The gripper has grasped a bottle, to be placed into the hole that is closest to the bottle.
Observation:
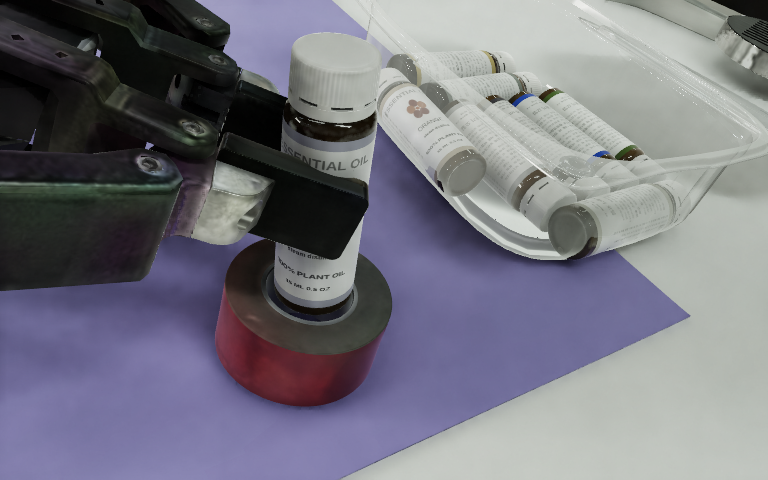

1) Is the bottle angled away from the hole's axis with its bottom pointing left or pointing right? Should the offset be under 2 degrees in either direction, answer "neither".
Right
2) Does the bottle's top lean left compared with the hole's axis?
Yes
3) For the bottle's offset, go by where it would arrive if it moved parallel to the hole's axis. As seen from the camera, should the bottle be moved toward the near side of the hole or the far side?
far
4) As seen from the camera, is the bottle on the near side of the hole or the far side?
near
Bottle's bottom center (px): (312, 289)
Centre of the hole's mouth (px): (309, 289)
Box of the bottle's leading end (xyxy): [273, 264, 351, 317]
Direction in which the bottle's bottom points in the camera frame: [-0.14, 0.77, 0.62]
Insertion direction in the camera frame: [-0.25, 0.75, 0.61]
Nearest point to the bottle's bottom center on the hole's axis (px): (311, 284)
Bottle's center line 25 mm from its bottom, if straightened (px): (330, 226)
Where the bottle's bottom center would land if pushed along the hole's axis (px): (311, 294)
